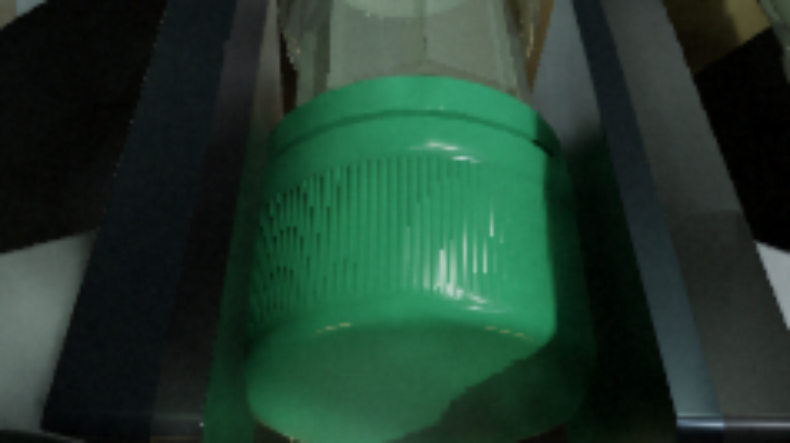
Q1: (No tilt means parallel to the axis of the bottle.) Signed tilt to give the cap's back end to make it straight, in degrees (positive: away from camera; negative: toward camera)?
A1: -4°
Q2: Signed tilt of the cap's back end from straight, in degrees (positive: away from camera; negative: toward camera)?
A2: +4°
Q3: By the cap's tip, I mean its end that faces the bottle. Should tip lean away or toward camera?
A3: away
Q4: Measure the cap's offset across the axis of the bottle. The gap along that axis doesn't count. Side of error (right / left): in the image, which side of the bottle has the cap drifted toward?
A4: Left
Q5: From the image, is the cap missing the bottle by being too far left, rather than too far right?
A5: Yes
